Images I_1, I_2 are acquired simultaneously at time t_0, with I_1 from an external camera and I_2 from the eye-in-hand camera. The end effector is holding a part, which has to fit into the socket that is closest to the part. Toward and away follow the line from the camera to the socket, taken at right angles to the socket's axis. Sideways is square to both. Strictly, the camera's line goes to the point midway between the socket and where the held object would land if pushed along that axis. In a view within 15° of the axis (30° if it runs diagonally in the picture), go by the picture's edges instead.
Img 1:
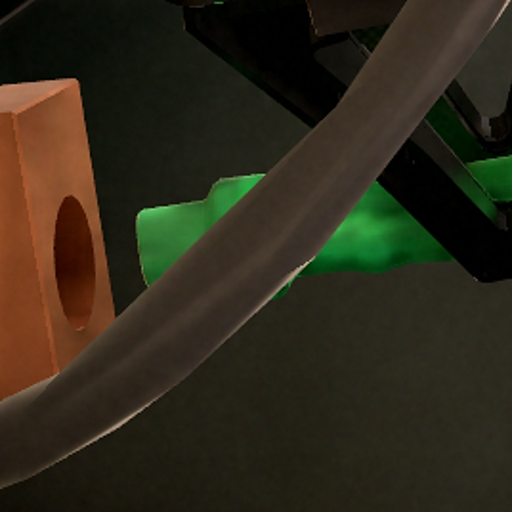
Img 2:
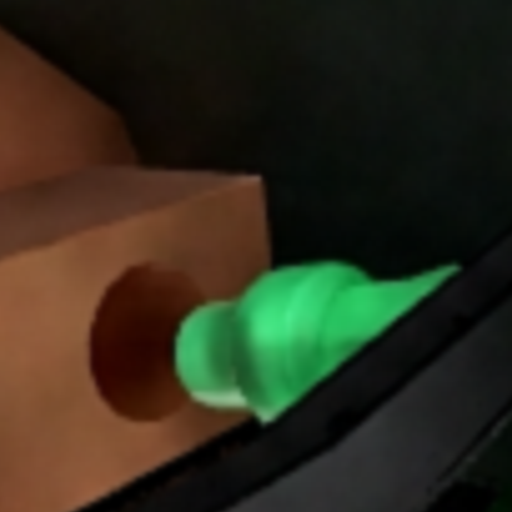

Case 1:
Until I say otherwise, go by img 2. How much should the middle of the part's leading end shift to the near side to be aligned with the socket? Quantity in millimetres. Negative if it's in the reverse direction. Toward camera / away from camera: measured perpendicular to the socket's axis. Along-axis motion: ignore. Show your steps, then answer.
Img 2: leading end at [212, 355], socket at [152, 340]
Img 1: leading end at [142, 250], socket at [75, 262]
Let g be the gap along the axis, d the offset away from img 2's camera, and s the offset downward in img 2
s ≈ 0.3 mm
In img 2 it looks 7.0 mm out along the axis: 0.7 g + 0.71 d = 7.0
In img 1 it looks 10.2 mm out along the axis: 0.95 g - 0.07 d - 0.31 s = 10.2
Solving: g = 10.8 mm, d = -0.8 mm
Answer: -0.8

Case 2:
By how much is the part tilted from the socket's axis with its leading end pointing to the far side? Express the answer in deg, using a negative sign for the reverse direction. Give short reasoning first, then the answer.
Leading end at [212, 355]
10 mm back along its center line: [275, 352]
If it were straight, that would be at [278, 368]
The difference has a component of 4.6 px to the near side
At about 5.91 px/mm, that's 4.6 / 5.91 = 0.8 mm
Its rear end leans asin(0.8 / 10) = 5° that way, so its leading end points to the far side
Answer: 5

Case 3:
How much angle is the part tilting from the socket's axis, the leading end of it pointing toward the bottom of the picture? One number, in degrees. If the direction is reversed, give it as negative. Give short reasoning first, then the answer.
Leading end at [212, 355]
10 mm back along its center line: [275, 352]
If it were straight, that would be at [278, 368]
The difference has a component of 14.9 px toward the top of the picture
At about 9.62 px/mm, that's 14.9 / 9.62 = 1.5 mm
Its rear end leans asin(1.5 / 10) = 9° that way, so its leading end points toward the bottom of the picture
Answer: 9
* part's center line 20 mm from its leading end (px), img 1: [274, 234]
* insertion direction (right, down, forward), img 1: [-0.98, 0.08, 0.16]
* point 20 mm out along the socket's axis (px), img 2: [278, 365]
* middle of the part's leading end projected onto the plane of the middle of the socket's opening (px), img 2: [147, 342]
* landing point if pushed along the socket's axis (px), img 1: [74, 256]

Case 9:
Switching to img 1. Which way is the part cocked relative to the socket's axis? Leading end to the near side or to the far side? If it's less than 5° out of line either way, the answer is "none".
near side

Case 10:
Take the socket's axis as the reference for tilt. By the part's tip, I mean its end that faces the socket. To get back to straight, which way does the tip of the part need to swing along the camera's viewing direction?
Away from the camera

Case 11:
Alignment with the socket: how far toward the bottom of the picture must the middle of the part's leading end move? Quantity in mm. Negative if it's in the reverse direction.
0.9

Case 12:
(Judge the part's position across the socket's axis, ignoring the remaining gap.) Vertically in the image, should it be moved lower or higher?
Lower
